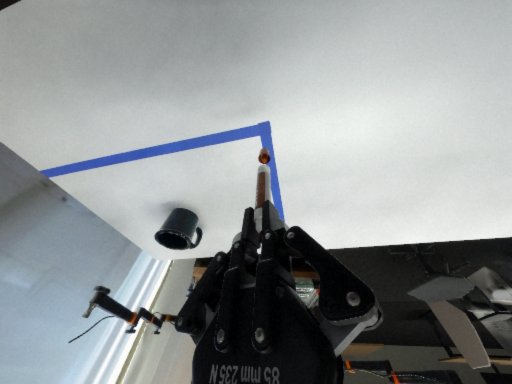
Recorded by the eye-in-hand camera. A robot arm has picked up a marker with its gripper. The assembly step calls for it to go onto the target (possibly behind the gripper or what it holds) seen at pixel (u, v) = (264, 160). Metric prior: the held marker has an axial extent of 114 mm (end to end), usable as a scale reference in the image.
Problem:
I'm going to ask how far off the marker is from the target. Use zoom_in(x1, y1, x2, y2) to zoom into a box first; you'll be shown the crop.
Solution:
zoom_in(220, 130, 320, 230)
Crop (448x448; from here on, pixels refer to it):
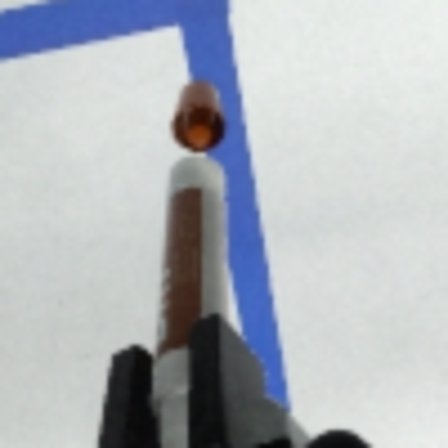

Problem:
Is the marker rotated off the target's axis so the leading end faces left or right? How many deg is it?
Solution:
0°

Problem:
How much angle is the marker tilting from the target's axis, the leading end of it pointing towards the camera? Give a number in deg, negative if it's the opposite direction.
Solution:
-1

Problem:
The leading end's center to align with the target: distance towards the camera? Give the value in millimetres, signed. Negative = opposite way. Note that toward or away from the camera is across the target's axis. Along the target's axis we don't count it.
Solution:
-1.9
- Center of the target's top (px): [198, 136]
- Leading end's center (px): [196, 178]
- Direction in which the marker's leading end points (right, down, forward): [0.05, -0.65, 0.76]
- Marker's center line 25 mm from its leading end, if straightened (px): [195, 227]
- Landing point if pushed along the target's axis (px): [197, 131]
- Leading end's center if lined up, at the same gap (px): [197, 184]
